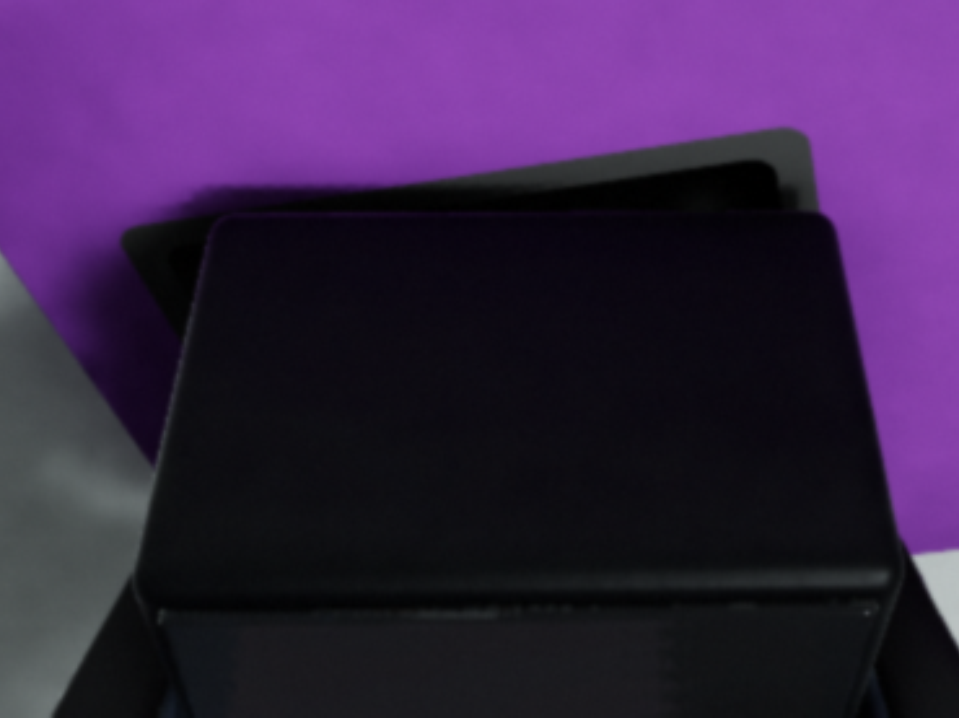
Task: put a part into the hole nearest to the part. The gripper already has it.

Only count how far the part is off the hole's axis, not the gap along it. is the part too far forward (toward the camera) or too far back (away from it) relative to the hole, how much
too far forward, 4.1 mm
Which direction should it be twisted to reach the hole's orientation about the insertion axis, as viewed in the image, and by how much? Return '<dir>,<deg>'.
counterclockwise,12
